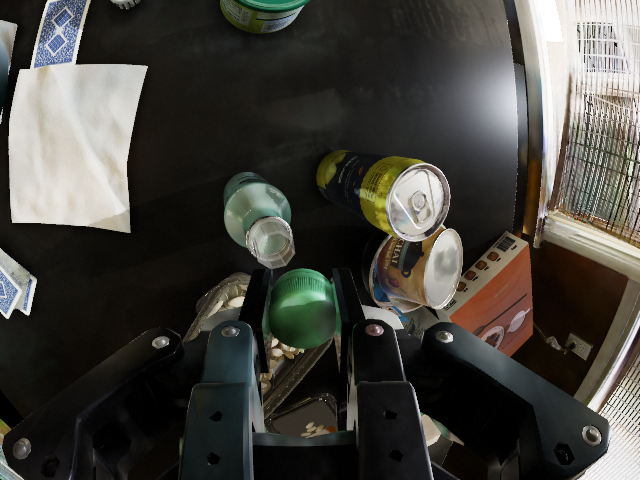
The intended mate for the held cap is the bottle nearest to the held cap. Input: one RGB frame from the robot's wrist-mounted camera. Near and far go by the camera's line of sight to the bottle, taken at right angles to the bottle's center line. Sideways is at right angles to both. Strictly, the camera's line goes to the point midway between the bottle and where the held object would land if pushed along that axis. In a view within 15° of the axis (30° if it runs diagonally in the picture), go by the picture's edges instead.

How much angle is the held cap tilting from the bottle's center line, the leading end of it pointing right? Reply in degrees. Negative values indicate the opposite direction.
15
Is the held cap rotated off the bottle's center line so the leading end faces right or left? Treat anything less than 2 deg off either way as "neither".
right
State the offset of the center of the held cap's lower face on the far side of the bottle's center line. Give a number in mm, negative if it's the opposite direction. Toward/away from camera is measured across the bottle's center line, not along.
8
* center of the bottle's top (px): (275,250)
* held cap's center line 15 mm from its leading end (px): (302,317)
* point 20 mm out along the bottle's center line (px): (284,266)
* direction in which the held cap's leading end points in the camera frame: [-0.05, -0.34, 0.94]
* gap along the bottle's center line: 36 mm
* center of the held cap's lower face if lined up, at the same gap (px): (293,282)
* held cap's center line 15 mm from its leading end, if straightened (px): (314,315)
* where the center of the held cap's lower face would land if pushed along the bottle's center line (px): (283,261)
